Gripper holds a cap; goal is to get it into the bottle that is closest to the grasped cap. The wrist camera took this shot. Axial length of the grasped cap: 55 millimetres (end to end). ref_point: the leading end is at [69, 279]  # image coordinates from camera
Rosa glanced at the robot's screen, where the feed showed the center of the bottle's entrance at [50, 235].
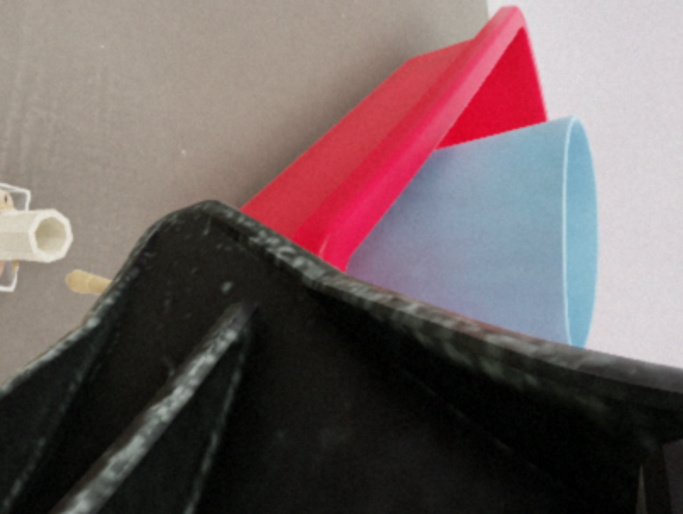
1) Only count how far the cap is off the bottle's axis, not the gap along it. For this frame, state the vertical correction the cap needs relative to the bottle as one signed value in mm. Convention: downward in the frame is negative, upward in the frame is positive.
+9 mm

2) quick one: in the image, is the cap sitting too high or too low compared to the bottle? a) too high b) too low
b

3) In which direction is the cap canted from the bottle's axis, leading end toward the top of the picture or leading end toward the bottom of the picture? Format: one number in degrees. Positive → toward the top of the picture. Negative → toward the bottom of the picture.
3

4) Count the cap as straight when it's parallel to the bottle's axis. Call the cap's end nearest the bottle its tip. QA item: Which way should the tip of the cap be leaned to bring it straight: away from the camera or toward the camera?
The tip should be leaned 5° toward the camera.

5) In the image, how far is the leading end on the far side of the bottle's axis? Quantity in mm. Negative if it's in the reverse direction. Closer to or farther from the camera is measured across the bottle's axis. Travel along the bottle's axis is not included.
3

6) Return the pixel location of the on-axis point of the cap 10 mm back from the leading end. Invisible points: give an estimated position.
[94, 284]

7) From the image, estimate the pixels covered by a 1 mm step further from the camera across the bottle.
4.0

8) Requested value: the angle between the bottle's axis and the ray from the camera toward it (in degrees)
33°

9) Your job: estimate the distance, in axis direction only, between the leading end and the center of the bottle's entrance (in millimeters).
3 mm

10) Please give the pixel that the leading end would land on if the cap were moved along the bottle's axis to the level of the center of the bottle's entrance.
[60, 278]
